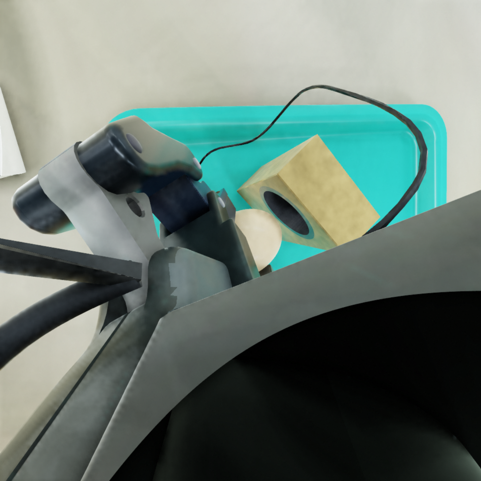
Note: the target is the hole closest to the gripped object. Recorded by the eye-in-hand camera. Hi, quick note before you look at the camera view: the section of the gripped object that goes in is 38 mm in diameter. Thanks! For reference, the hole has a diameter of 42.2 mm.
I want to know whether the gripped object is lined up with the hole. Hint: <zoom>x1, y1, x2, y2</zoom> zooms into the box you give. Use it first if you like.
<zoom>230, 150, 360, 280</zoom>
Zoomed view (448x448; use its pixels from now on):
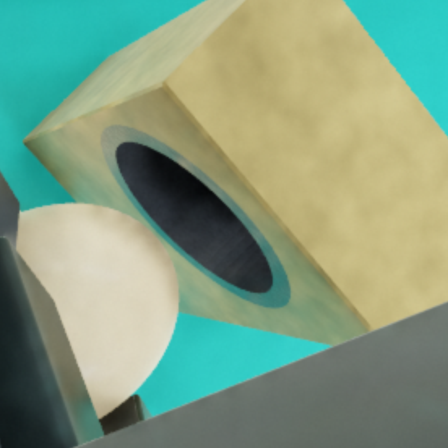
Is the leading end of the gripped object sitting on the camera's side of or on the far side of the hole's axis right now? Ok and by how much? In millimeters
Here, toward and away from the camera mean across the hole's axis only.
camera's side, 8.7 mm
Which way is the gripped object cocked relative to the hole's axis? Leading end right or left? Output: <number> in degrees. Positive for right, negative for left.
14
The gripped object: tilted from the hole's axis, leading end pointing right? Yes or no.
yes
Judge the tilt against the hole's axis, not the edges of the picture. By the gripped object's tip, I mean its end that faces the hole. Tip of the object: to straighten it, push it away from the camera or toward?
Away
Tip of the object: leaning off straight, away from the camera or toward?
Toward
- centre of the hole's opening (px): [191, 219]
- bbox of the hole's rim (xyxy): [115, 141, 272, 292]
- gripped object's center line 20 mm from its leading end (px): [75, 303]
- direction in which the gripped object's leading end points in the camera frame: [0.86, -0.51, 0.05]
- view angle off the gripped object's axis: 78°
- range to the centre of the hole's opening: 19.1 cm
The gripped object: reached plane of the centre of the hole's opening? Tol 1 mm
no
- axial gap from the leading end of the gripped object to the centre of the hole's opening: 10.8 mm
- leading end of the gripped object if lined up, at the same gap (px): [154, 256]
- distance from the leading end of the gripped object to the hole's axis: 8.7 mm
